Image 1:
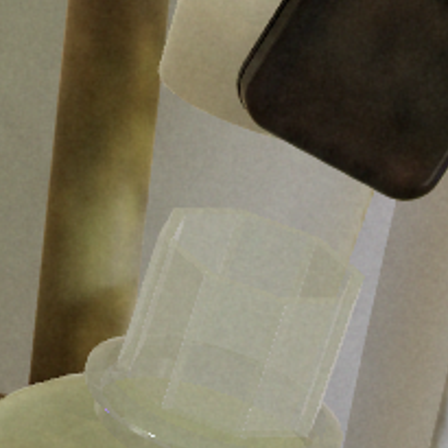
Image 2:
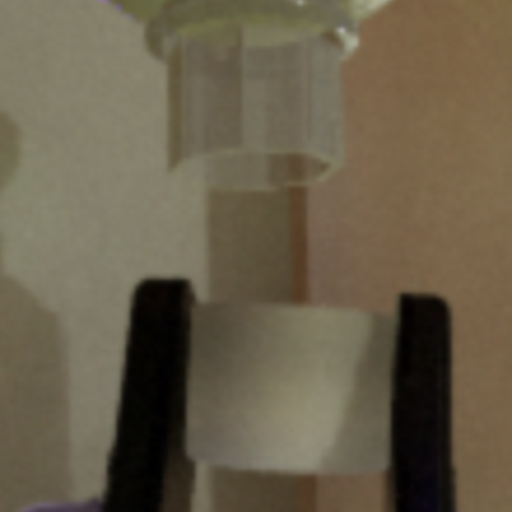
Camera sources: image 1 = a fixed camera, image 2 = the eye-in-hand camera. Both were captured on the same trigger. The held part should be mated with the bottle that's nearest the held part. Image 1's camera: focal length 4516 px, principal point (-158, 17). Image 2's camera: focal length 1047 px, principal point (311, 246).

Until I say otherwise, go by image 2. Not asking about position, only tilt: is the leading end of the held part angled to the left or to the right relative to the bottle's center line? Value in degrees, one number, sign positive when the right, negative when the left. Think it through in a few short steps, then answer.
Leading end at (296, 313)
10 mm back along its center line: (291, 391)
If it were straight, that would be at (298, 391)
The difference has a component of 7.3 px to the left
At about 7.83 px/mm, that's 7.3 / 7.83 = 0.9 mm
Its rear end leans asin(0.9 / 10) = 5° that way, so its leading end points to the right
=> 5

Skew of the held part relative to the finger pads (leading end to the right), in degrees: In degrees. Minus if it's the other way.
1

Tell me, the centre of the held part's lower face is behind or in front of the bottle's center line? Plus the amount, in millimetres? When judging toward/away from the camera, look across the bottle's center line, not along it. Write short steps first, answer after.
Image 2: leading end at (296, 313), bottle at (256, 170)
Image 1: leading end at (291, 106), bottle at (262, 255)
Let g be the gap along the axis, d the offset away from image 2's camera, and s the offset to the right in image 2
s ≈ 4.6 mm
In image 2 it looks 18.6 mm out along the axis: 0.97 g + 0.24 d = 18.6
In image 1 it looks -2.0 mm across the axis (right is positive): -0.98 d + 0.22 s = -2.0
Solving: g = 18.4 mm, d = 3.1 mm
=> 3.1 mm behind

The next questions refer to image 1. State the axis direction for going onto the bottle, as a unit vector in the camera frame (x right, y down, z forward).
[-0.26, 0.90, 0.34]

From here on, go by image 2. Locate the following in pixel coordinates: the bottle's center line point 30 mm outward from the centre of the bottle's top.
(262, 404)

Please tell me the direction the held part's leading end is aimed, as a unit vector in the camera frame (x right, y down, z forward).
[0.06, -0.99, 0.14]

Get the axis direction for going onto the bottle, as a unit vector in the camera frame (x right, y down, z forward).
[-0.04, -0.98, 0.17]

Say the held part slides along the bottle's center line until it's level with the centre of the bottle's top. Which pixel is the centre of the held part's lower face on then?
(291, 174)

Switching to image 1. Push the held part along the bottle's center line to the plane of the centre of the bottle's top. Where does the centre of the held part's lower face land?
(238, 266)
